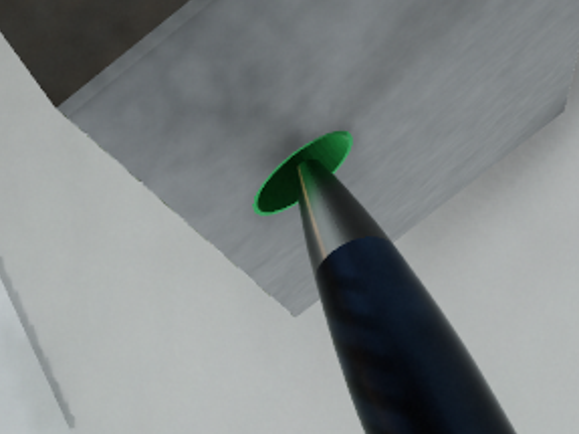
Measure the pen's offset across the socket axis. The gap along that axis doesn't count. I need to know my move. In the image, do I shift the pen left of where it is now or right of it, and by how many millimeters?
Left of it, 1 mm

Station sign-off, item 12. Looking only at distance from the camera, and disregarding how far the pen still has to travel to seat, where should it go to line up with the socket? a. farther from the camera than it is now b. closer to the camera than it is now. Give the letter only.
a

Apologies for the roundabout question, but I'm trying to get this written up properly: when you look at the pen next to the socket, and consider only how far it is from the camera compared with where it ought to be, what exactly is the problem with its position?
It's too close to the camera

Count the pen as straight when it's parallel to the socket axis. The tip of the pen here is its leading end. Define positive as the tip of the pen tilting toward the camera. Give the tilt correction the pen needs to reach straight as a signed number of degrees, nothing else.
25

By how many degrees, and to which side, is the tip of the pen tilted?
9° to the right

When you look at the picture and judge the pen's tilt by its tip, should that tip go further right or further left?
The tip should go further left.
